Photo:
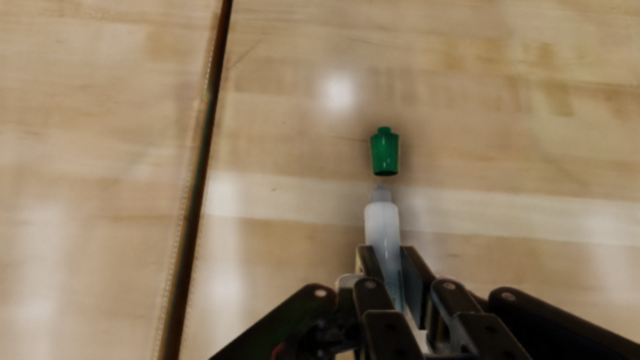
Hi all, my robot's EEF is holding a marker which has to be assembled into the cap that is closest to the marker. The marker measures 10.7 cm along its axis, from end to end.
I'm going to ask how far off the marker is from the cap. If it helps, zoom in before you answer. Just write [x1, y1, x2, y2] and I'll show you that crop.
[310, 130, 430, 250]
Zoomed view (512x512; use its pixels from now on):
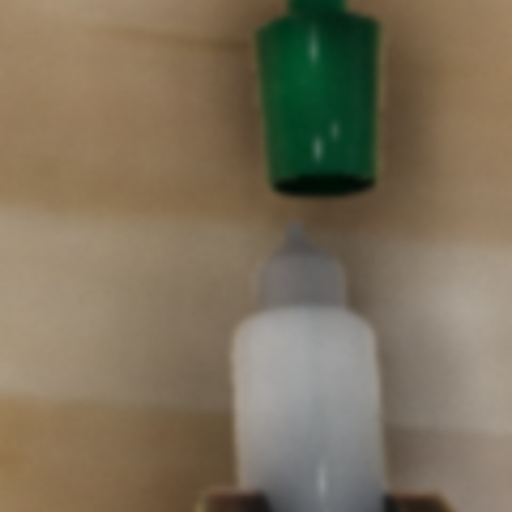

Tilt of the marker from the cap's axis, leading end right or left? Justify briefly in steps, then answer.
Leading end at [294, 221]
30 mm back along its center line: [309, 441]
If it were straight, that would be at [300, 452]
The difference has a component of 9.6 px right
At about 8.15 px/mm, that's 9.6 / 8.15 = 1.2 mm
Its back end leans asin(1.2 / 30) = 2° that way, so its leading end points left
Answer: Left

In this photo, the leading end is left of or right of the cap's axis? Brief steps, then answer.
Leading end at [294, 221], cap at [322, 185]
Gap along the axis ≈ 5.8 mm
Pushed straight in, it lands at [293, 178]
Its miss has a component of 29.2 px left
Scale that way ≈ 7.59 px/mm
Offset = 29.2 / 7.59 = 3.8 mm
Answer: Left

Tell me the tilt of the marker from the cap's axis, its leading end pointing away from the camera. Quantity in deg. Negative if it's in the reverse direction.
14
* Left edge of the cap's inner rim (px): [271, 187]
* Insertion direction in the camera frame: [0.01, -0.98, 0.21]
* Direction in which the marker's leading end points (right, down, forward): [0.02, -0.89, 0.45]
